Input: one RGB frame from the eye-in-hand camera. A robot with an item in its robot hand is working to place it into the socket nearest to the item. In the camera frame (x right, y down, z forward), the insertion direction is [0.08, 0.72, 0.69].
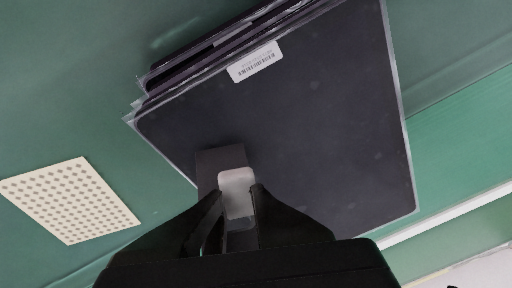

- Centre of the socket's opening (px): (229, 219)
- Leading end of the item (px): (242, 213)
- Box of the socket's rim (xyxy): [209, 205, 250, 233]
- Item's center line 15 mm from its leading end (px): (238, 190)
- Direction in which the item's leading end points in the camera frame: [0.11, 0.90, 0.43]
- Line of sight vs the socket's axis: 33 deg
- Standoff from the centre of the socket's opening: 2 mm
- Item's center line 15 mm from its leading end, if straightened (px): (238, 196)
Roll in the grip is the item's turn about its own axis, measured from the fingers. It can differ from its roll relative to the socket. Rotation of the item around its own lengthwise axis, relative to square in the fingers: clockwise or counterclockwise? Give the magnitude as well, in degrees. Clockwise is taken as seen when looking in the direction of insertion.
7 deg counterclockwise
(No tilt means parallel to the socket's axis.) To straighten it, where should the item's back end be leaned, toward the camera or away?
It should be leaned toward the camera.
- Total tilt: 18 deg
